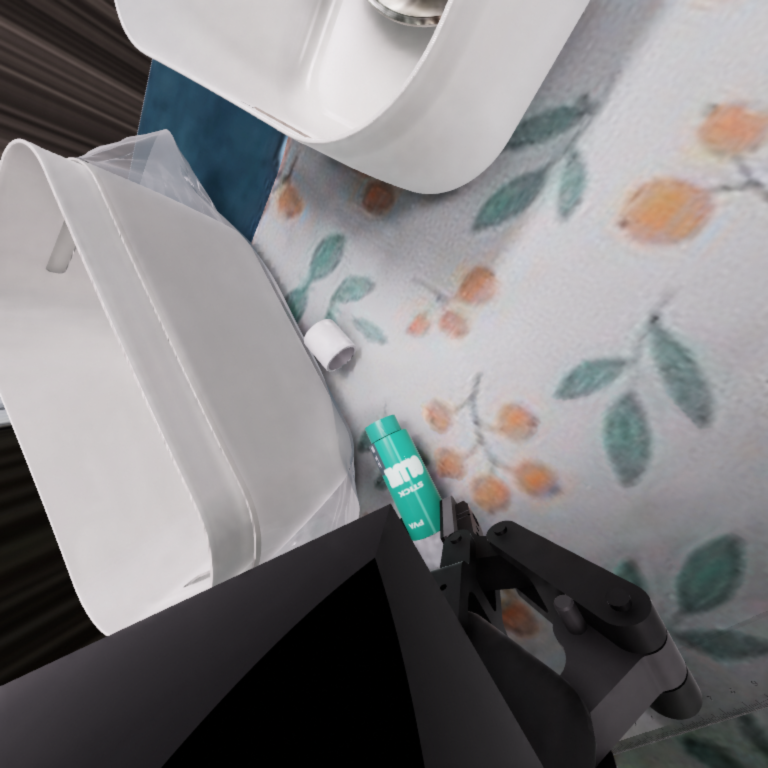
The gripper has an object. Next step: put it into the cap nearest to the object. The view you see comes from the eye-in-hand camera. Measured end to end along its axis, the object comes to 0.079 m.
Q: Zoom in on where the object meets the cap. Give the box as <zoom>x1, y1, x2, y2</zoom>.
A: <zoom>210, 290, 490, 570</zoom>
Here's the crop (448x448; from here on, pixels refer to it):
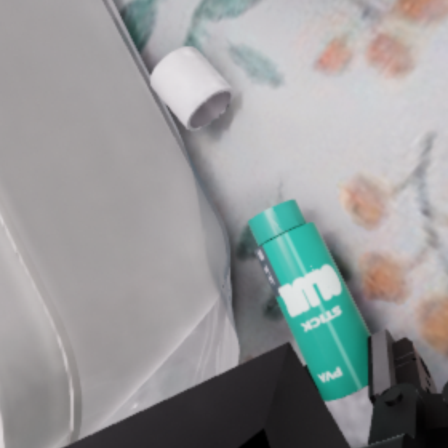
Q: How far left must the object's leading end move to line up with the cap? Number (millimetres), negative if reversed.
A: -8
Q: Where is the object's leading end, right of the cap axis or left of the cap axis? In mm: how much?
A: 8 mm left
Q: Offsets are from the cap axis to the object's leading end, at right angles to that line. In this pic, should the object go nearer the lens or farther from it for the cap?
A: Farther
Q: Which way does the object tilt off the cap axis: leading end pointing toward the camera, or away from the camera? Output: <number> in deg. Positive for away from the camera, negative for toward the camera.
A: -0.4
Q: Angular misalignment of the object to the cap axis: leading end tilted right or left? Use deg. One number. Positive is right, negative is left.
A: +14.7
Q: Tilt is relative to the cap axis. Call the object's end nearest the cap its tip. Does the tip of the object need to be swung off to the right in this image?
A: No.
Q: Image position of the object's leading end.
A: (271, 210)
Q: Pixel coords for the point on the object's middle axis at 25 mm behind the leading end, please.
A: (302, 274)
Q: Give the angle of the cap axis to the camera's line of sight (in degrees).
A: 68.5
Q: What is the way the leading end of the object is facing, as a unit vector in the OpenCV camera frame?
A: [-0.43, -0.87, 0.24]
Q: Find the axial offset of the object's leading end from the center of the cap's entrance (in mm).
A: 48
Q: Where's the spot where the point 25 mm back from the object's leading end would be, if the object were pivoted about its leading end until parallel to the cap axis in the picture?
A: (317, 264)
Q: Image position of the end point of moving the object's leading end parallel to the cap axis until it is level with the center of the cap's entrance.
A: (191, 117)
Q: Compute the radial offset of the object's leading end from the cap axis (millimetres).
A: 11
